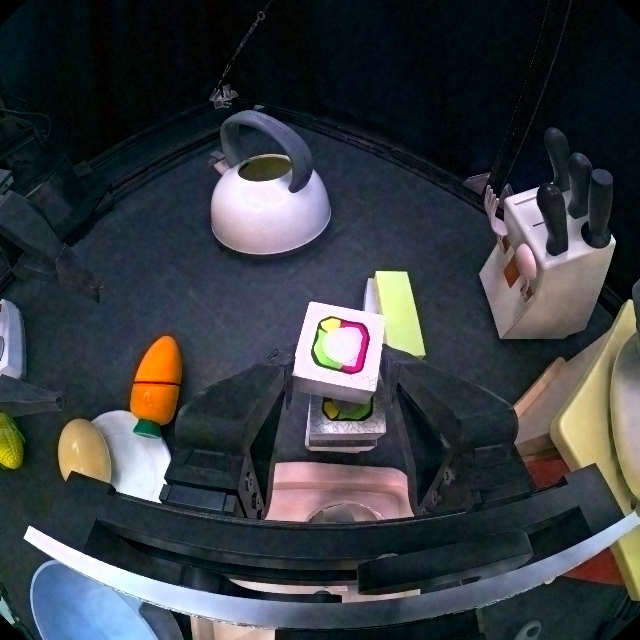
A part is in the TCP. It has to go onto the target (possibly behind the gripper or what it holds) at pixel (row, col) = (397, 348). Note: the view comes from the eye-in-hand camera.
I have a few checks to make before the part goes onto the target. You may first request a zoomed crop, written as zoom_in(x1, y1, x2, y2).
zoom_in(270, 270, 490, 490)
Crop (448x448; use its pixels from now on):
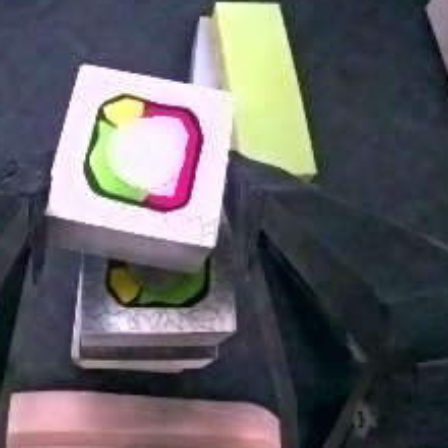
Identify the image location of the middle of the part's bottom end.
(136, 190)
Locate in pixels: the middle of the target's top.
(158, 260)
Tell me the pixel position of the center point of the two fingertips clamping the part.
(134, 164)
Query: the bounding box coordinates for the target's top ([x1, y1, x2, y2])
[78, 189, 238, 333]
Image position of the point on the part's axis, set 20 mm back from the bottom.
(143, 156)
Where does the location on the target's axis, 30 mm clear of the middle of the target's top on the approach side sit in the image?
(174, 219)
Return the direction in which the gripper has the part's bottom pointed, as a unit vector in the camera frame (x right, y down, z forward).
[-0.02, 0.50, 0.87]
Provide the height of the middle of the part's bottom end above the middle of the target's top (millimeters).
3.7 mm
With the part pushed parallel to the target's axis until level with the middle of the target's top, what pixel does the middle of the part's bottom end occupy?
(135, 195)
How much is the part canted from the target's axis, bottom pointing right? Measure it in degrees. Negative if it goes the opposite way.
0
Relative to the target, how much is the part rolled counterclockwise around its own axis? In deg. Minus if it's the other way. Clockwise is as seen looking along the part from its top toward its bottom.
-11
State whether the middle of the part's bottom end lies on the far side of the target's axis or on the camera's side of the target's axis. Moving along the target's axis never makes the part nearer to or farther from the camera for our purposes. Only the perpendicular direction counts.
Far side
